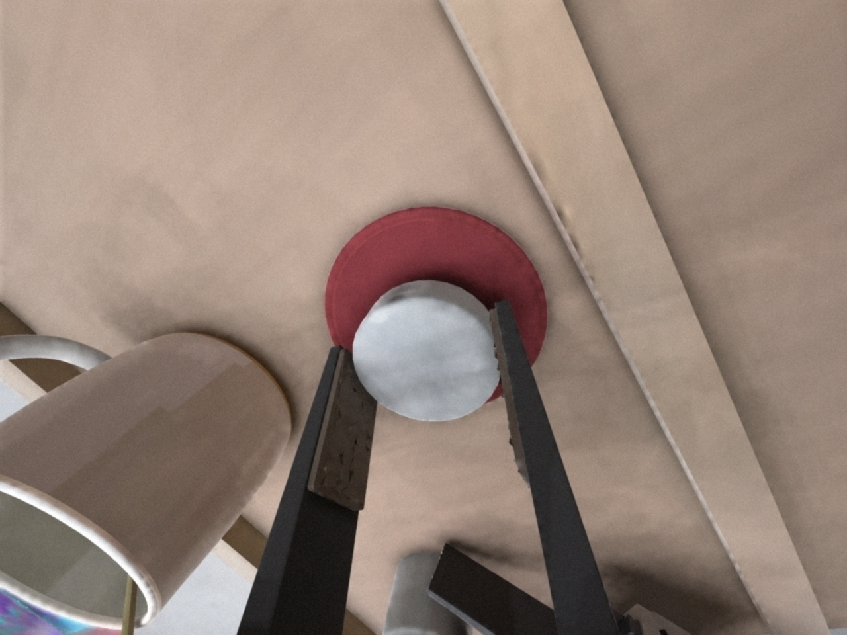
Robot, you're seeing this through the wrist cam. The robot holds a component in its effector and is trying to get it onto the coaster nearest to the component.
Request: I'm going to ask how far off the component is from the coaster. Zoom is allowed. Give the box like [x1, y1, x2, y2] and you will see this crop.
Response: [290, 130, 660, 500]
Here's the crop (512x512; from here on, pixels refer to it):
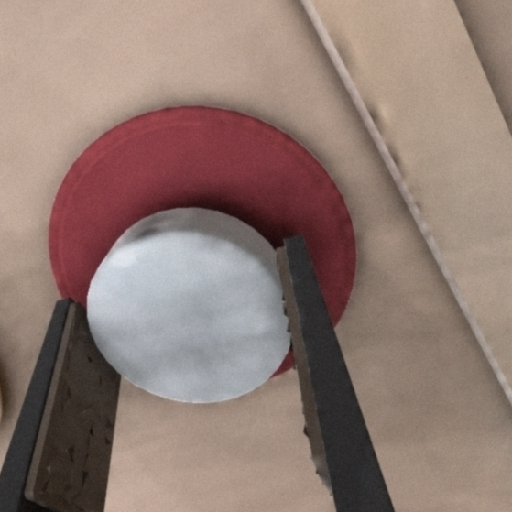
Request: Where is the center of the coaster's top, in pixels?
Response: (194, 268)
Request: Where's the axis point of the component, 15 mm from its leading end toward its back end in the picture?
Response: (186, 326)
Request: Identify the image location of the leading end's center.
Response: (194, 293)
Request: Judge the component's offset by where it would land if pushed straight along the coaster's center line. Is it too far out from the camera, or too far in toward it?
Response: Too far out from the camera, 1.3 mm.
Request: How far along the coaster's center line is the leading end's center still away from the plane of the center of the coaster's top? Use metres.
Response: 0.0113 m
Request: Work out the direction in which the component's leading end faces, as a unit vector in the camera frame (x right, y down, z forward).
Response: [0.15, -0.46, 0.87]
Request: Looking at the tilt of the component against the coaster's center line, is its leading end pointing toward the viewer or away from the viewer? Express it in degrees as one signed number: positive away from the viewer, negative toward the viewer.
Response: -3
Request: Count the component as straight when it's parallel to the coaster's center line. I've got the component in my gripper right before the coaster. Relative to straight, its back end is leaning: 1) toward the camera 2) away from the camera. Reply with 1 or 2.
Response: 2
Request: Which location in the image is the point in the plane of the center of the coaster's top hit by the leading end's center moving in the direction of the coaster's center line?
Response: (200, 274)
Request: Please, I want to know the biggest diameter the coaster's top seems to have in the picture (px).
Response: 312 px
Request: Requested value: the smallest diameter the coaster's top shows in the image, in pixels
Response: 279 px
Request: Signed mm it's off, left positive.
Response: -2.2 mm
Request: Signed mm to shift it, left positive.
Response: 2.2 mm
